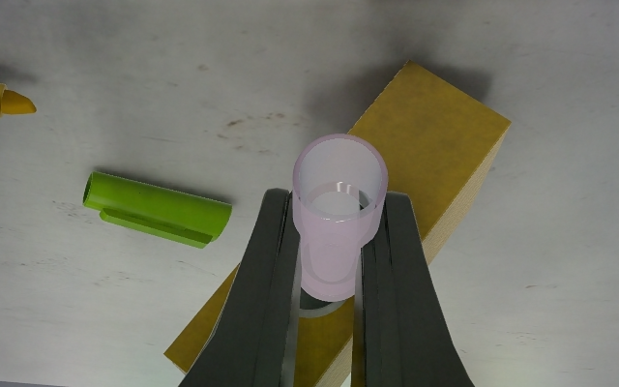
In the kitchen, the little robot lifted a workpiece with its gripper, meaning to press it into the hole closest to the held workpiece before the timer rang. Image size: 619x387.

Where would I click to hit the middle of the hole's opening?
(309, 271)
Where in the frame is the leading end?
(331, 264)
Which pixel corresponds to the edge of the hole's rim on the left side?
(270, 272)
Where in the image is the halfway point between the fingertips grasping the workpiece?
(335, 255)
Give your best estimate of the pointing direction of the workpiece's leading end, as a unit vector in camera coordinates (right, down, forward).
[0.00, 0.36, 0.93]
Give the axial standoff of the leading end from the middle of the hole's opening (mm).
5 mm
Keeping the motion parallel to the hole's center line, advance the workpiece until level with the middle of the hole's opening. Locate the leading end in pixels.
(331, 273)
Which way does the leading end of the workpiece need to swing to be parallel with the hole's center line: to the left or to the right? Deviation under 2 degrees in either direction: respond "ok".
ok
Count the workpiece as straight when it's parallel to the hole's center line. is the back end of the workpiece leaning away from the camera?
no
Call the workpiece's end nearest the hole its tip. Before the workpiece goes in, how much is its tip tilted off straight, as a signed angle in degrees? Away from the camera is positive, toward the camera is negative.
+2.5°
